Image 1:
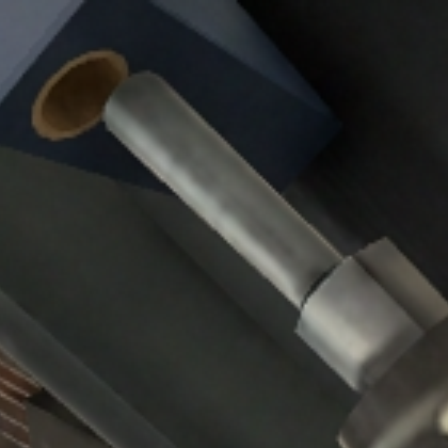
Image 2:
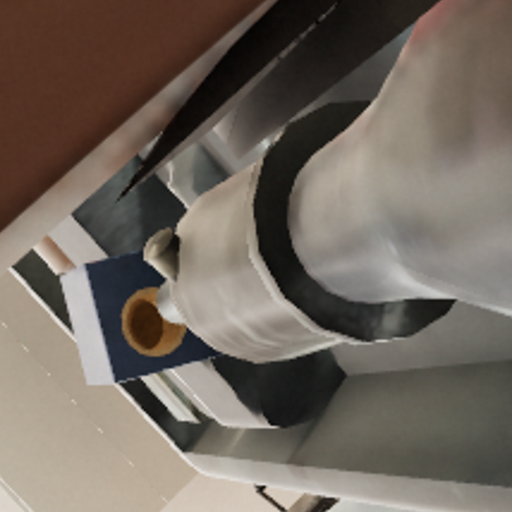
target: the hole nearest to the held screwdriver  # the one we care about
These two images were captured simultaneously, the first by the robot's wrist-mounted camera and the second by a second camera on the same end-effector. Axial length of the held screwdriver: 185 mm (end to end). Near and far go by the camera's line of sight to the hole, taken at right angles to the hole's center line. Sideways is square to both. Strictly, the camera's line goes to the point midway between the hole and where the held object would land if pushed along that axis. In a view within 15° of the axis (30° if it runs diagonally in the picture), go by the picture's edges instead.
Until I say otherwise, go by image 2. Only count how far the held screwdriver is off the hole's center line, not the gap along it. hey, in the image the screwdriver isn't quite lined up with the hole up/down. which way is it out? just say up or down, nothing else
up

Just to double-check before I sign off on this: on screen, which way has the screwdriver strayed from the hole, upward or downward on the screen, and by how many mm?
Upward, 3.4 mm

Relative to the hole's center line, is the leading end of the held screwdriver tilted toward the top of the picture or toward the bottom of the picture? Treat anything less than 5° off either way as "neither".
neither

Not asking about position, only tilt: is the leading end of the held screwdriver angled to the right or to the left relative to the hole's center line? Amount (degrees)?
0°
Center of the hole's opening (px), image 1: [81, 95]
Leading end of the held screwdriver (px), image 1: [128, 97]
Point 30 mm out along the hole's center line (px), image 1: [331, 353]
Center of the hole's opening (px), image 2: [154, 321]
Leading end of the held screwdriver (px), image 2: [177, 301]
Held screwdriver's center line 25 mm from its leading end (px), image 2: [221, 284]
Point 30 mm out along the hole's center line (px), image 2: [203, 309]
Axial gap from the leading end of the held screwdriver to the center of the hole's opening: 0.7 mm
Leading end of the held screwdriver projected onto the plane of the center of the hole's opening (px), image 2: [176, 301]
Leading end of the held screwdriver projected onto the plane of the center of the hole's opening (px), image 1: [121, 90]
